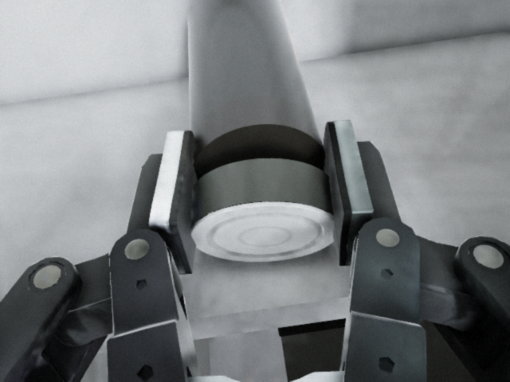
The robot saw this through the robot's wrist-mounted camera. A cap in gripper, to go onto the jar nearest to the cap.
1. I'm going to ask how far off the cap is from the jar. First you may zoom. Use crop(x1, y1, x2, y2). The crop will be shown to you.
crop(140, 20, 430, 310)
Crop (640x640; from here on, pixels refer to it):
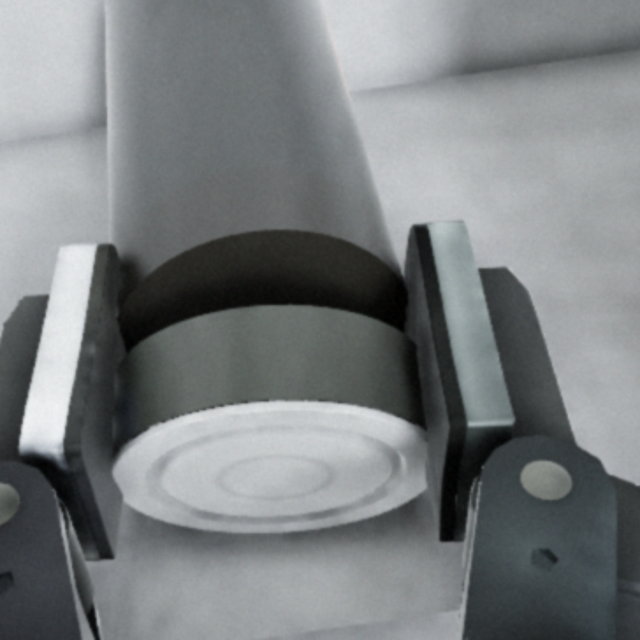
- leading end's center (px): (270, 387)
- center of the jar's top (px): (263, 343)
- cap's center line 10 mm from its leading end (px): (274, 458)
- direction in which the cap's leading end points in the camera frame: [-0.04, -0.88, 0.46]
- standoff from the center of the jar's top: 7 mm
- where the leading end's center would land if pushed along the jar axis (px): (264, 346)
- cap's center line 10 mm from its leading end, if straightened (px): (280, 450)

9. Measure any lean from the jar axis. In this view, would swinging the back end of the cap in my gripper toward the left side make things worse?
Yes

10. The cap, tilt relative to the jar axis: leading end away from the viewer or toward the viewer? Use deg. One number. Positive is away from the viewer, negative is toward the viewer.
-11

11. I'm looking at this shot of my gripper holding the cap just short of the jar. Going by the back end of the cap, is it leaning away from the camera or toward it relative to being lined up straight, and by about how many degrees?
Away from the camera, 11°

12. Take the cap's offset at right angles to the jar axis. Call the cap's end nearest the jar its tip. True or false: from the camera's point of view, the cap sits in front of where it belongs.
False

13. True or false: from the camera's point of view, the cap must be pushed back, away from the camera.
False
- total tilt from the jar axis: 12°
